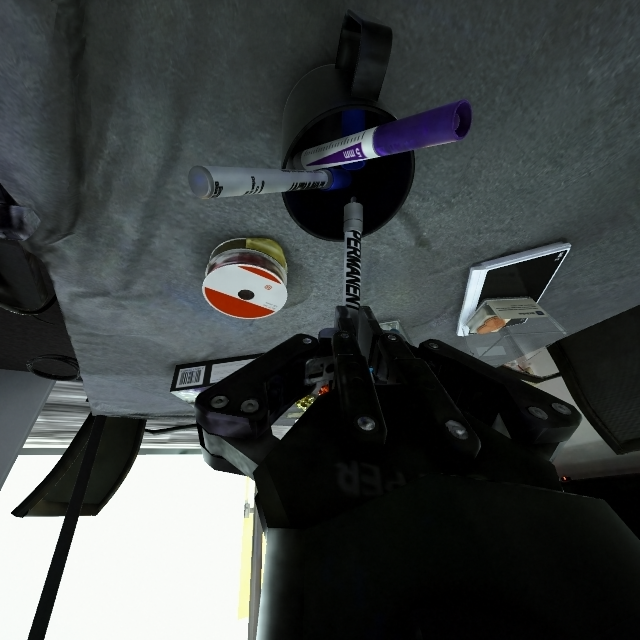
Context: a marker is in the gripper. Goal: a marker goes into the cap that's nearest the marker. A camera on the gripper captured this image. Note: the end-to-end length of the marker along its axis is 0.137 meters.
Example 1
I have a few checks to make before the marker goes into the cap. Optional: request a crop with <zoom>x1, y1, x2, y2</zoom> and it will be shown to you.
<zoom>260, 130, 420, 290</zoom>
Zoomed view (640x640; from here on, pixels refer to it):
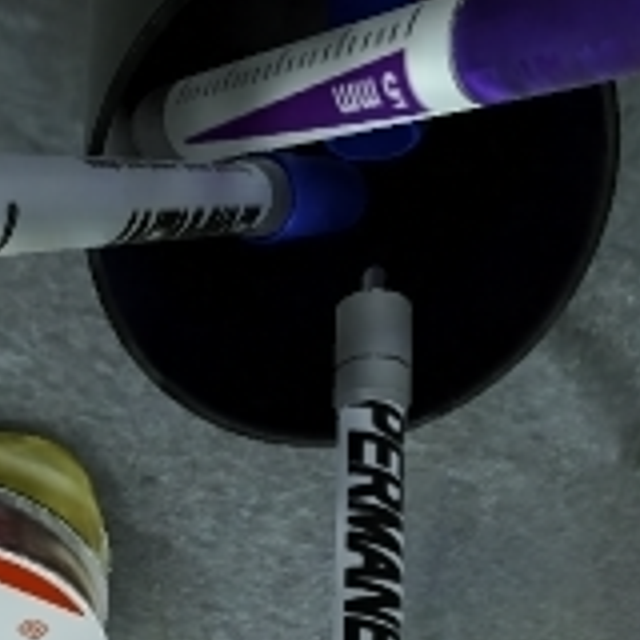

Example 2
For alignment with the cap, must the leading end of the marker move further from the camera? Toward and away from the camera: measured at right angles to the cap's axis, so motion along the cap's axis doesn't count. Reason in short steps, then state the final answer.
Leading end at [374, 267], cap at [372, 138]
Gap along the axis ≈ 23.5 mm
Pushed straight in, it lands at [375, 124]
Its miss has a component of 14.5 px nearer to the camera
Scale that way ≈ 2.85 px/mm
Offset = 14.5 / 2.85 = 5.1 mm
Final answer: Yes

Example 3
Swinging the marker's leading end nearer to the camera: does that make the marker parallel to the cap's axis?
Yes

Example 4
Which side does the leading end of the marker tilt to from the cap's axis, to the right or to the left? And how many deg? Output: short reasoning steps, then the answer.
Leading end at [374, 267]
50 mm back along its center line: [369, 548]
If it were straight, that would be at [373, 560]
The difference has a component of 4.6 px to the left
At about 5.85 px/mm, that's 4.6 / 5.85 = 0.8 mm
Its rear end leans asin(0.8 / 50) = 1° that way, so its leading end points to the right
Final answer: Right, 1 degree
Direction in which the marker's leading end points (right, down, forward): [0.03, -0.99, 0.11]
